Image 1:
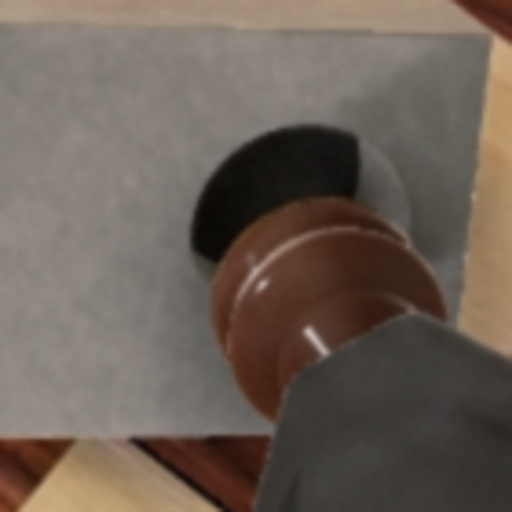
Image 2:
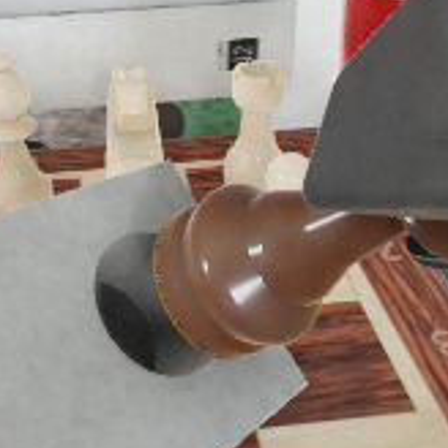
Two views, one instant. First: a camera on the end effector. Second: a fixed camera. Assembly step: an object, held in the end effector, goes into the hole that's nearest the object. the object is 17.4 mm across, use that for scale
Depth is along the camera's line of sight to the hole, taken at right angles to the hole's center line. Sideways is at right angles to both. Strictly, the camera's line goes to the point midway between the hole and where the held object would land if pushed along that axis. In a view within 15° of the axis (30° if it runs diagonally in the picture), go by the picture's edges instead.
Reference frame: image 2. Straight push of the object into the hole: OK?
Not yet. Swing the object's tail end 6 degrees toward the top of the picture and 3 degrees nearer to the camera, pivoting on its leading end. Shift the object 1.5 mm toward the top of the picture and 1.4 mm further from the camera. Then push it straight in.
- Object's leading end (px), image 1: [314, 295]
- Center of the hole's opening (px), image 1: [300, 232]
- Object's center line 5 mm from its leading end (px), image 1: [332, 325]
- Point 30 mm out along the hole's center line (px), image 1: [400, 376]
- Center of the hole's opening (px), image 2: [162, 300]
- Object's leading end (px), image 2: [214, 282]
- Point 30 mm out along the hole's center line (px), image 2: [343, 180]
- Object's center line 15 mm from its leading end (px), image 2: [322, 231]
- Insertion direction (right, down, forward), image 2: [-0.53, 0.47, 0.70]
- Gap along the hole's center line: 10.5 mm
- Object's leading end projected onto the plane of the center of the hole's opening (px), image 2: [161, 315]
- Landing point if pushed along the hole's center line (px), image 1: [284, 249]
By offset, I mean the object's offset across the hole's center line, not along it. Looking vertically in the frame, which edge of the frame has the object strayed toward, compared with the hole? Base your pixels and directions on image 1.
The bottom edge
